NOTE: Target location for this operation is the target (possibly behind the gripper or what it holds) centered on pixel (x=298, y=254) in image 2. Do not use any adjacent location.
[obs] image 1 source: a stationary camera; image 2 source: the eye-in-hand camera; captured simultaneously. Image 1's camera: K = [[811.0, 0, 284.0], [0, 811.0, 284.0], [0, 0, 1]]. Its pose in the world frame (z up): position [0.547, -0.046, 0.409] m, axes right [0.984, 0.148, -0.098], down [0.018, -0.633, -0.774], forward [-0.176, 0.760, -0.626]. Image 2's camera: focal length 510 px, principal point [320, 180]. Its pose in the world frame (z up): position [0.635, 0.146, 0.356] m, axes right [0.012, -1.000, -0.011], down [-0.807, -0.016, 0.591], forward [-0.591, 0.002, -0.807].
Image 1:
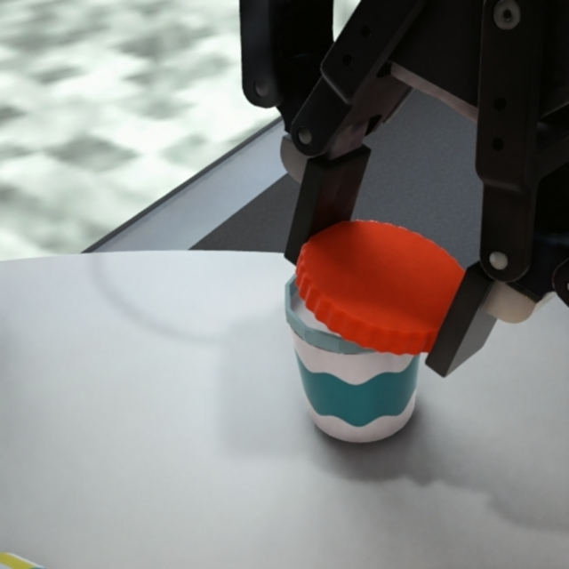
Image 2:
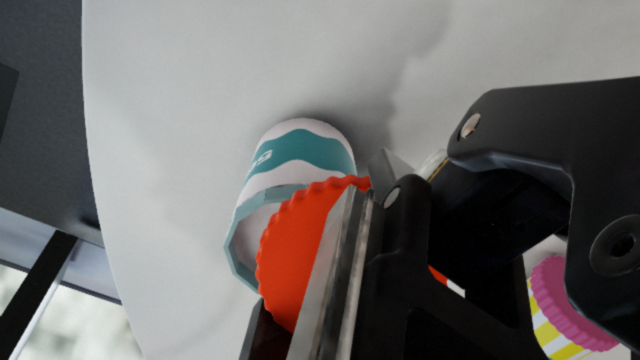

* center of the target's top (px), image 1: [354, 290]
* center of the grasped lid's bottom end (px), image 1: [380, 293]
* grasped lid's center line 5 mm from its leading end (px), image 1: [385, 280]
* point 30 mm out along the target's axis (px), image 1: [349, 213]
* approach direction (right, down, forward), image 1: [0.10, 0.77, 0.63]
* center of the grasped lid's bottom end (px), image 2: [351, 261]
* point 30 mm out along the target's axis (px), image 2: [292, 336]
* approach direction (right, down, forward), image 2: [0.01, -0.59, 0.81]
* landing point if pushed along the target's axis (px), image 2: [349, 232]
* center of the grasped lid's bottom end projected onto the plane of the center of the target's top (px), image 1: [381, 324]
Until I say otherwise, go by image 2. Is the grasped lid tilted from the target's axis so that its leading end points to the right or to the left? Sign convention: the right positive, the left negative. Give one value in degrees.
1.4
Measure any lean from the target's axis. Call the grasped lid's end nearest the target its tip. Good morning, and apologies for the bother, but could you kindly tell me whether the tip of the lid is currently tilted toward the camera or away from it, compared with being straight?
Away
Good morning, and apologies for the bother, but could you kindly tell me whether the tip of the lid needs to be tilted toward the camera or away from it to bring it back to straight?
Toward
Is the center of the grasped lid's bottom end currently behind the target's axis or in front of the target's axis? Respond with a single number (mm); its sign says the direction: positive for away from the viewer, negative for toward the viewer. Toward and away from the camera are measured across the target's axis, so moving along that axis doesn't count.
-9.4
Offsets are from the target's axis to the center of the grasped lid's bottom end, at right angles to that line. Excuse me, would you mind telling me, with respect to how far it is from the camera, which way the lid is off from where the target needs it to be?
Too near the camera
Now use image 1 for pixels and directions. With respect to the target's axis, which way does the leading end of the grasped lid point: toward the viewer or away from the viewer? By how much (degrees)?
0.1° away
